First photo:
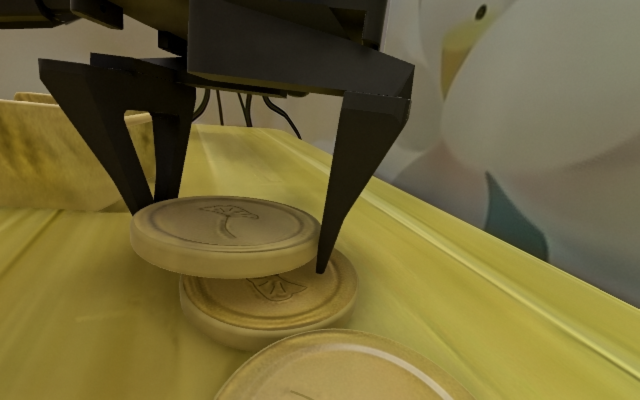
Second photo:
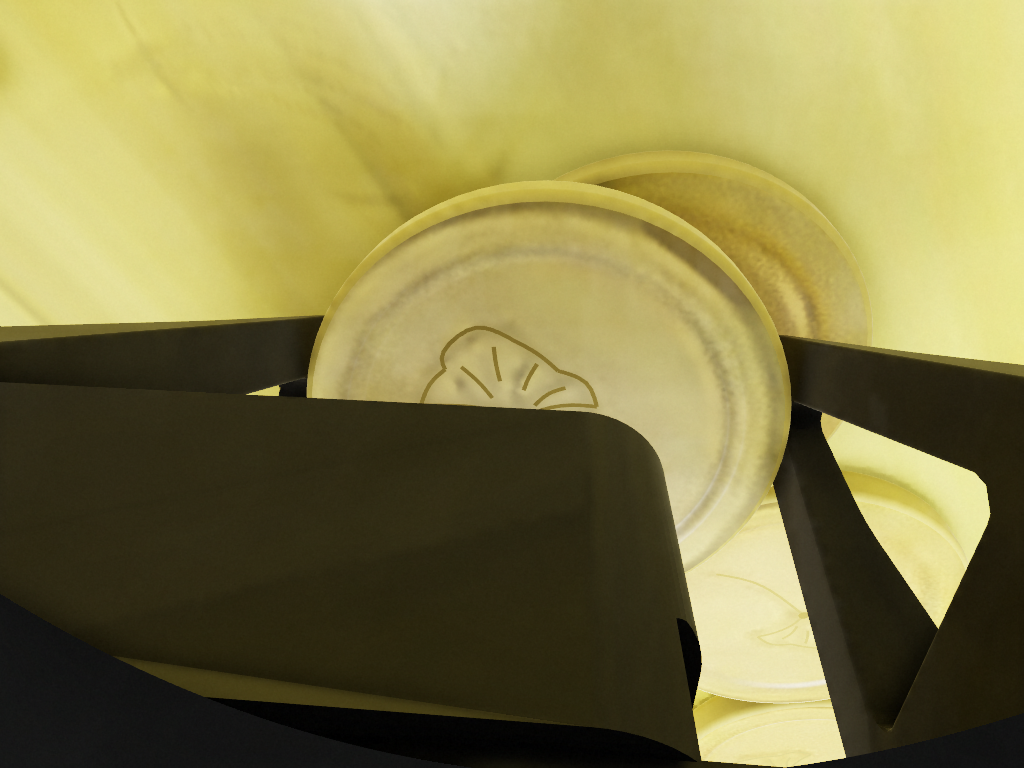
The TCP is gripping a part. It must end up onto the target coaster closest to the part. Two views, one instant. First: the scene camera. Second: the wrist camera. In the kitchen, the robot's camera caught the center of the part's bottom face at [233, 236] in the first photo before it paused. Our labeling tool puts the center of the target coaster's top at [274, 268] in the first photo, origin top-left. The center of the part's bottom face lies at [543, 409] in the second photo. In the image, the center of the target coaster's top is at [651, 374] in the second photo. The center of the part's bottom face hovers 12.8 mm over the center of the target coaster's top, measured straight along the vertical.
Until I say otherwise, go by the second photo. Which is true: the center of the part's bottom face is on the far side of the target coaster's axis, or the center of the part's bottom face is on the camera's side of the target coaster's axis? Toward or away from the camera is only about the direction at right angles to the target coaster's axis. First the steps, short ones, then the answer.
The second photo: leading end at [543, 409], target coaster at [651, 374]
The first photo: leading end at [233, 236], target coaster at [274, 268]
Let g be the gap along the axis, d the offset away from the second photo's camera, and s the offset to the right in the second photo
s ≈ -19.7 mm
In the second photo it looks 3.2 mm out along the axis: 0.56 g + 0.82 d + 0.11 s = 3.2
In the first photo it looks 13.5 mm out along the axis: 0.84 g - 0.53 d - 0.08 s = 13.5
Solving: g = 12.8 mm, d = -2.2 mm
So: Camera's side
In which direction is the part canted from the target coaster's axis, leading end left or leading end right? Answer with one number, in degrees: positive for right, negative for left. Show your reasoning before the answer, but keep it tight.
Leading end at [543, 409]
10 mm back along its center line: [542, 440]
If it were straight, that would be at [541, 445]
The difference has a component of 1.4 px right
At about 6.1 px/mm, that's 1.4 / 6.1 = 0.2 mm
Its tail end leans asin(0.2 / 10) = 1° that way, so its leading end points left
So: -1
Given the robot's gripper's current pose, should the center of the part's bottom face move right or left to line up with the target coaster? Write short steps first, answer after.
Leading end at [543, 409], target coaster at [651, 374]
Gap along the axis ≈ 12.8 mm
Pushed straight on, it lands at [547, 369]
Its miss has a component of 103.9 px left
Scale that way ≈ 5.28 px/mm
Offset = 103.9 / 5.28 = 19.7 mm
So: Right
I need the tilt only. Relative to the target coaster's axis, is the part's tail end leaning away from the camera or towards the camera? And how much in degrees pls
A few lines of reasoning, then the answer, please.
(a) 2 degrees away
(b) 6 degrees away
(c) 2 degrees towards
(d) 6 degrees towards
Leading end at [543, 409]
10 mm back along its center line: [542, 440]
If it were straight, that would be at [541, 445]
The difference has a component of 5.2 px towards the camera
At about 4.78 px/mm, that's 5.2 / 4.78 = 1.1 mm
Its tail end leans asin(1.1 / 10) = 6° that way, so its leading end points away from the camera
So: d
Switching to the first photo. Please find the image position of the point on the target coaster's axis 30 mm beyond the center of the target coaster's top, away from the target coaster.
[278, 207]
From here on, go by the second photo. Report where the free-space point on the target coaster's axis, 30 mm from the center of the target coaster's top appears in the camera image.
[668, 482]
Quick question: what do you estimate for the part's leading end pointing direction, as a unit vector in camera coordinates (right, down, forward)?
[0.07, -0.47, 0.88]
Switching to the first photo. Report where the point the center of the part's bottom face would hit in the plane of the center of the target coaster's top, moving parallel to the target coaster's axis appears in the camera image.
[233, 260]
